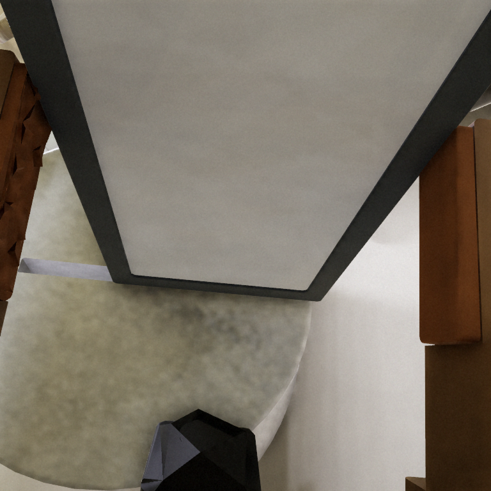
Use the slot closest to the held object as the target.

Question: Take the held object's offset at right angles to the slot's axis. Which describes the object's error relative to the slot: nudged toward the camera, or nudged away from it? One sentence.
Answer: It's nudged toward the camera.
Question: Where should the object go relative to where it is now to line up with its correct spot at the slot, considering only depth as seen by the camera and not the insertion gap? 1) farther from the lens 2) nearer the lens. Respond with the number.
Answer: 1
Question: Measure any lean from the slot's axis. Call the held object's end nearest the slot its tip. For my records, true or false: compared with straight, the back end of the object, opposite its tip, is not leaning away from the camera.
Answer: True
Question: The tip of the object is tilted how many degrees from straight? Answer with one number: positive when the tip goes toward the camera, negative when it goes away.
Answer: -2°
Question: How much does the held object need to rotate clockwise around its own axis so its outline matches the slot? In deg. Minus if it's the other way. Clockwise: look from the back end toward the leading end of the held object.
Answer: 0
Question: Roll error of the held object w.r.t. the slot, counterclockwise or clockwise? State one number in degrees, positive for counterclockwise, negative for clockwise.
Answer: 0
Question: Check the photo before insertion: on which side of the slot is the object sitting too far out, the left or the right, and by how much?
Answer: The right, 28.2 mm
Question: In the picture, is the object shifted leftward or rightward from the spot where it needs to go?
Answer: It's shifted rightward.
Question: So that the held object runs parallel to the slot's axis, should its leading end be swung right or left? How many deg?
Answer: Left, 2 degrees
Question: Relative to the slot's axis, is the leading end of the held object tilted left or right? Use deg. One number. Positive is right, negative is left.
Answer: +2
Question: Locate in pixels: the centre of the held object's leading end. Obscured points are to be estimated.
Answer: [219, 288]
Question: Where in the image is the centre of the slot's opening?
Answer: [131, 276]
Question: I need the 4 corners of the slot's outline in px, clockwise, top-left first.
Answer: [22, 257], [237, 279], [236, 293], [17, 272]
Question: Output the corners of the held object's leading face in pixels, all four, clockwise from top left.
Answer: [114, 274], [320, 293], [320, 302], [113, 283]
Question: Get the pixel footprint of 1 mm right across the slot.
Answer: 3.2
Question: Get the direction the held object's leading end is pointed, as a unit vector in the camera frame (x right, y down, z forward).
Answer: [-0.12, 0.46, 0.88]
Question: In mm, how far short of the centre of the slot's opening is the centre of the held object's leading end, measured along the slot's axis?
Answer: 2.1 mm
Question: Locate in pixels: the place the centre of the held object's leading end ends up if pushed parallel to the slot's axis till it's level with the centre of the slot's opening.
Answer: [218, 291]
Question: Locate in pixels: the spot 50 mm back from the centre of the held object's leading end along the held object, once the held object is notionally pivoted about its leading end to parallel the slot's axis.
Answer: [239, 201]
